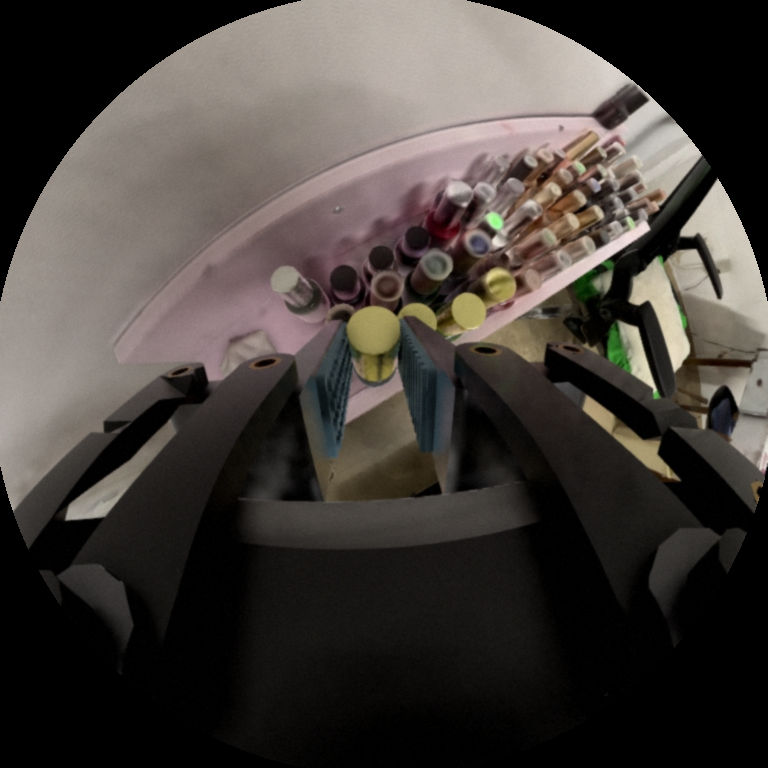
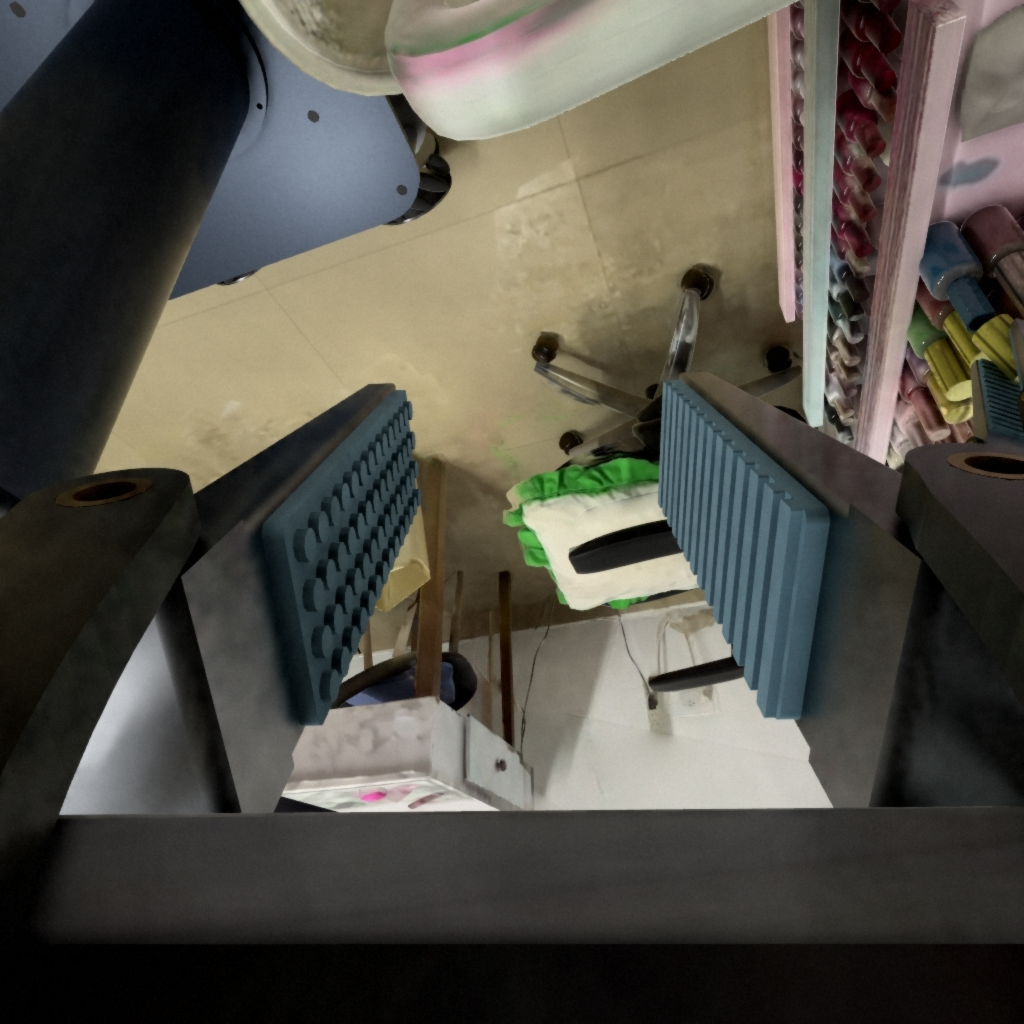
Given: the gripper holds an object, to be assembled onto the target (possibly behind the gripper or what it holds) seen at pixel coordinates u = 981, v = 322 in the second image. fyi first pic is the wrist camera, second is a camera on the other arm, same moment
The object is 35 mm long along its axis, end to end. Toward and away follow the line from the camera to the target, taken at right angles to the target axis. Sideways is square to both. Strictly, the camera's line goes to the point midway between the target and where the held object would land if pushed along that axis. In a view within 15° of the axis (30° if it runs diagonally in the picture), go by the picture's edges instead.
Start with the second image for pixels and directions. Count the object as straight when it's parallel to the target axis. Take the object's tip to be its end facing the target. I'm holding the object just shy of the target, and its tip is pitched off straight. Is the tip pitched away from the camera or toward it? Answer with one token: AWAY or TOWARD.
TOWARD
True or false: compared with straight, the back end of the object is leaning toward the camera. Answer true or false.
false
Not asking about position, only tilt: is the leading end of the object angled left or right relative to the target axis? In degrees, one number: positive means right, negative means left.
-11
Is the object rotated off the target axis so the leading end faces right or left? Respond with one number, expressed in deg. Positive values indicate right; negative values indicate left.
-11
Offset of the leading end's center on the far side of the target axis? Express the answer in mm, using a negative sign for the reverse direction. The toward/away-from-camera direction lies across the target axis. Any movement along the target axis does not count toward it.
2
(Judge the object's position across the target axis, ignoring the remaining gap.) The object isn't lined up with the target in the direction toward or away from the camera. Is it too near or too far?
Too far
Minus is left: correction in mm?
-2 mm
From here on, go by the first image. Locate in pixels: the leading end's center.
(374, 360)
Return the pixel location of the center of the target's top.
(375, 366)
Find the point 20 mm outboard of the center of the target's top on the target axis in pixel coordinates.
(376, 367)
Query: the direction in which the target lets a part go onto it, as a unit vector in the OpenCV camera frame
[-0.04, -0.08, 1.00]
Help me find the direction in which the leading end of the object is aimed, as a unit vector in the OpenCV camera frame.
[-0.02, 0.25, 0.97]
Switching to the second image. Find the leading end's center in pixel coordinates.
(989, 328)
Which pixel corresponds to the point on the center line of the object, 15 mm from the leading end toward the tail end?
(1007, 345)
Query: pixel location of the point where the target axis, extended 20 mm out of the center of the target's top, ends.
(996, 345)
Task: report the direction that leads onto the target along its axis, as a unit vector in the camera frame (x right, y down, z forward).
[-0.01, -0.83, 0.55]
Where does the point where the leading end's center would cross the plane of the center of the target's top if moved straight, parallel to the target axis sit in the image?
(986, 322)
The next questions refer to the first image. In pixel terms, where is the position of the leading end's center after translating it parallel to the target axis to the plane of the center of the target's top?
(374, 360)
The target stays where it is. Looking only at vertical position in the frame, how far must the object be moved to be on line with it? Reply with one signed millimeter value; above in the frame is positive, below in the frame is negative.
-3 mm
